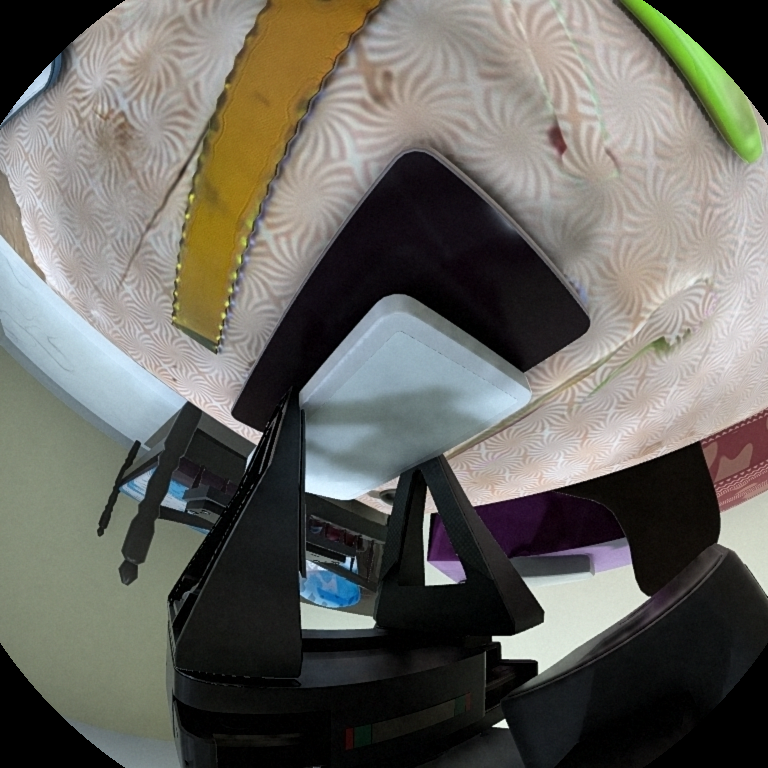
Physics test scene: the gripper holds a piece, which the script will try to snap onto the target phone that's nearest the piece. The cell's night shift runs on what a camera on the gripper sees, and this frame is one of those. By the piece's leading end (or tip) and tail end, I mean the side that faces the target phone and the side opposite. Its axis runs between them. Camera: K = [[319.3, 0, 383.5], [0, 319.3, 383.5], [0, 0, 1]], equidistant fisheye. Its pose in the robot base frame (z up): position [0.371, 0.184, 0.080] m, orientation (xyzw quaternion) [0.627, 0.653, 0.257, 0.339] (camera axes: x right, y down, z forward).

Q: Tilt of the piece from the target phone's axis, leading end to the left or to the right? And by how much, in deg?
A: Left, 8.6°
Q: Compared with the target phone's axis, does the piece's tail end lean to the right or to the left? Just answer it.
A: Right
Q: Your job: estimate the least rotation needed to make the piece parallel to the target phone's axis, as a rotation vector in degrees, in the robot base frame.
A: [9, -1, 0]
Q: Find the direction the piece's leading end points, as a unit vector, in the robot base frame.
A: [-0.02, -0.15, -0.99]
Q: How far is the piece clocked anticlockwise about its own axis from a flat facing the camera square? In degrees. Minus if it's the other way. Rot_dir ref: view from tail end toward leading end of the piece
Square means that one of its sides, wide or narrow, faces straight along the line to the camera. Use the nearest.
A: -32.9
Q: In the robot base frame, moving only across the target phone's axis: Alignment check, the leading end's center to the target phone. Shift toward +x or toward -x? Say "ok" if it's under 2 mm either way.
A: -x
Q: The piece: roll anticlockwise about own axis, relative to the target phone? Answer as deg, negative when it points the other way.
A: -0.5
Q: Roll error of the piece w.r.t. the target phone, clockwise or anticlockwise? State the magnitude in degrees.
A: Clockwise, 0.5°
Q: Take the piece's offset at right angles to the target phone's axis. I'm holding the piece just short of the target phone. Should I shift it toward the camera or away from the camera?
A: I should shift it toward the camera.
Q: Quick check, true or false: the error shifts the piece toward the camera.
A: False
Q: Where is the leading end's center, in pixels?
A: [360, 429]
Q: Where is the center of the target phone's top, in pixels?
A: [364, 383]
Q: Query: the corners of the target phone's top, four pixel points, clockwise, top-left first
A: [411, 134], [600, 327], [349, 472], [226, 416]
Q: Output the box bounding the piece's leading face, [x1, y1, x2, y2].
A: [245, 282, 532, 488]
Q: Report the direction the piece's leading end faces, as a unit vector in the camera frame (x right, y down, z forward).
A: [-0.03, -0.78, 0.63]
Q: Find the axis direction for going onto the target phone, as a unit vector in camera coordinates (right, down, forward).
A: [0.12, -0.76, 0.64]
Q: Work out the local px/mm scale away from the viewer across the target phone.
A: 1.8
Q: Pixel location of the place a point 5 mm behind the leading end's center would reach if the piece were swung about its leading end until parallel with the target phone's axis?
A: [358, 441]
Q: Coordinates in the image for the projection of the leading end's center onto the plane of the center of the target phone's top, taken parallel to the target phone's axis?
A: [365, 407]
